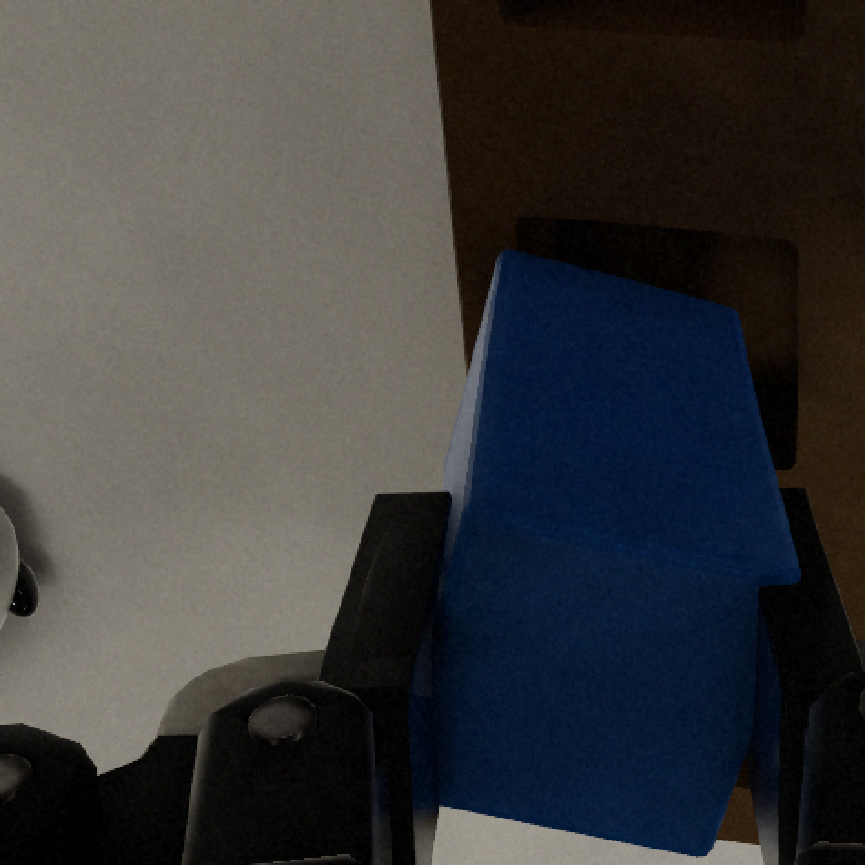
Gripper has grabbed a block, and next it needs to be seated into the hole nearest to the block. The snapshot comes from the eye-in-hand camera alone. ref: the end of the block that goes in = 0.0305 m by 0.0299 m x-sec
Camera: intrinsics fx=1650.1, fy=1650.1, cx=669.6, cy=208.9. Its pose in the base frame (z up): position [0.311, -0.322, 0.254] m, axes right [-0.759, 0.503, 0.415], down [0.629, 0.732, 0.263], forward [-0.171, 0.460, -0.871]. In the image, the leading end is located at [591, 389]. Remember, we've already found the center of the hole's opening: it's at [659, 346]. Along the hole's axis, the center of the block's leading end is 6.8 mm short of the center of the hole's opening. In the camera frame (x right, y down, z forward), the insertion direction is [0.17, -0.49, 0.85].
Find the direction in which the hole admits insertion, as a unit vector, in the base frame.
[-0.59, 0.12, -0.80]

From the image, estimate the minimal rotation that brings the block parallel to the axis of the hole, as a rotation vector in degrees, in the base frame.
[-2, 16, 4]

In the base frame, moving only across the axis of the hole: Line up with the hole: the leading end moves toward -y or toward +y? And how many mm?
+y, 1.3 mm

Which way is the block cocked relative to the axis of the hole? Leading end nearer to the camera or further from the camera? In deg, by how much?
Further, 14 degrees

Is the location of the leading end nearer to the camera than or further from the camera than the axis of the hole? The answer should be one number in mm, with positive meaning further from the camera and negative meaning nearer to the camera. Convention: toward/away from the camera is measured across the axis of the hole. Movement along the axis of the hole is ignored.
4.3

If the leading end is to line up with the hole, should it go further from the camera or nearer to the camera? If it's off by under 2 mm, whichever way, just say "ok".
Nearer

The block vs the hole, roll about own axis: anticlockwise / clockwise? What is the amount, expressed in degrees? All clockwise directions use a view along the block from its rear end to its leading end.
Clockwise, 16 degrees

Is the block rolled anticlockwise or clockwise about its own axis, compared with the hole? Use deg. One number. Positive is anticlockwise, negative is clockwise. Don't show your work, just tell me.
-16

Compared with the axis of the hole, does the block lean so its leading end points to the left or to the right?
Left

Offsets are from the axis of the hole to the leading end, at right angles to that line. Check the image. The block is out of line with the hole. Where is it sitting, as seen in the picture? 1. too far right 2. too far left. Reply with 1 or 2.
2

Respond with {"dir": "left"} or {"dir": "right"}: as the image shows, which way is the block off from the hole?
{"dir": "left"}

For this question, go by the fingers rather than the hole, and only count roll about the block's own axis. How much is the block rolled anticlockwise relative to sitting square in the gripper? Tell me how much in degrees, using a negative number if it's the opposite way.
-15

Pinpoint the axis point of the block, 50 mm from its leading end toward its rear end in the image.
[590, 623]

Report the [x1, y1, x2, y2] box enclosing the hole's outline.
[514, 215, 801, 471]

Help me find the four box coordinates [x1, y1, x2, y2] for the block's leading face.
[441, 246, 745, 524]

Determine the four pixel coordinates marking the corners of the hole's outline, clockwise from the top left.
[514, 215], [801, 235], [796, 471], [532, 446]

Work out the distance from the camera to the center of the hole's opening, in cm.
20.3 cm

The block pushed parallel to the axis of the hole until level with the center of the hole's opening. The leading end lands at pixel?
[603, 357]

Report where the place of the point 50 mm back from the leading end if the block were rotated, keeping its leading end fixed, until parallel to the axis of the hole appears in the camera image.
[478, 700]

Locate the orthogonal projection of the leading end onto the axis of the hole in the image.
[649, 379]

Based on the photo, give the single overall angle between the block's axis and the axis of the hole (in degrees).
17 degrees
